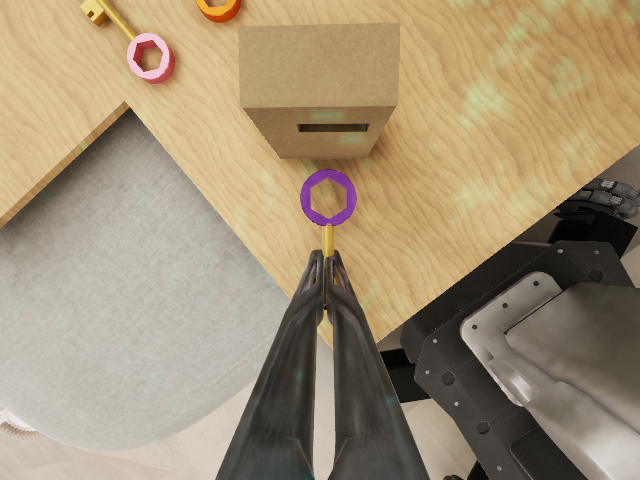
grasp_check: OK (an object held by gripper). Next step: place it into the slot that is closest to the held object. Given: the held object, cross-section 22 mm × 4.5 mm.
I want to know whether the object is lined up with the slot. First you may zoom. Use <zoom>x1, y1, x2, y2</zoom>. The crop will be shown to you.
<zoom>230, 40, 450, 260</zoom>
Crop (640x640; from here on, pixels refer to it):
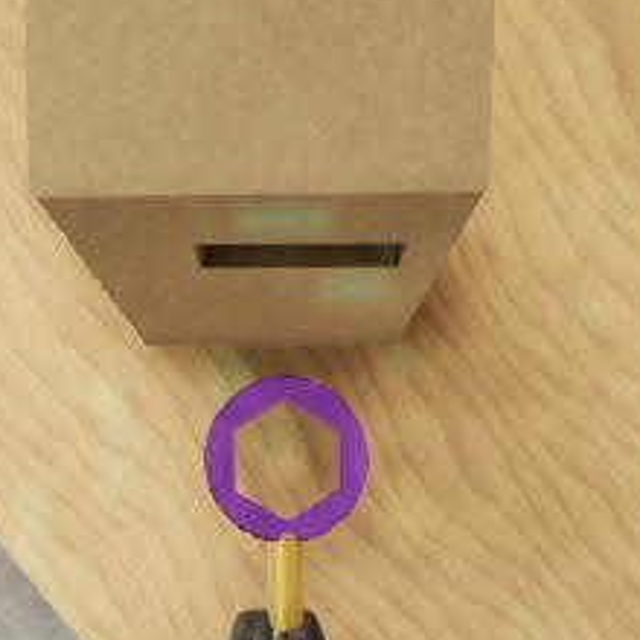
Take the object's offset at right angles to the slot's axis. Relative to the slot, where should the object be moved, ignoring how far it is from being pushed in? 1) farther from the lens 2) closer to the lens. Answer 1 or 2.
2
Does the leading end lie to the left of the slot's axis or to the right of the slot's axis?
left
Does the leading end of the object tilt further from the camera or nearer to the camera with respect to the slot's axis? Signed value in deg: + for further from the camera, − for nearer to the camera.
1
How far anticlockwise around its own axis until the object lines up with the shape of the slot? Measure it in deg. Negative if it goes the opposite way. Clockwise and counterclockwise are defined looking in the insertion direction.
7
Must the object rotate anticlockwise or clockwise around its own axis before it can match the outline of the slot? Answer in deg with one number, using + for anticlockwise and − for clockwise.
7
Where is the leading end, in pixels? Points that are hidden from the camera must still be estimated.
(285, 379)
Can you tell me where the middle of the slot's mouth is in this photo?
(299, 256)
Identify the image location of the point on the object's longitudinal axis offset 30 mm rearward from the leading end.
(285, 601)
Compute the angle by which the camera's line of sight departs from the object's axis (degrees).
77°
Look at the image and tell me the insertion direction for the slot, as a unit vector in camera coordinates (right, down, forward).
[0.01, -1.00, -0.07]
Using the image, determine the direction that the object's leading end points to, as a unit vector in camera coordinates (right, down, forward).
[0.00, -1.00, -0.06]
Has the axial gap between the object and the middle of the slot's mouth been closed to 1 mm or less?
no
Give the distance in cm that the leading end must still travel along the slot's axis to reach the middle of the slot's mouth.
1.26 cm
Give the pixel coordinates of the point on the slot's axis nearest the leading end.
(298, 362)
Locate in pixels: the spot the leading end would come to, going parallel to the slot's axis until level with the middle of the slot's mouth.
(286, 283)
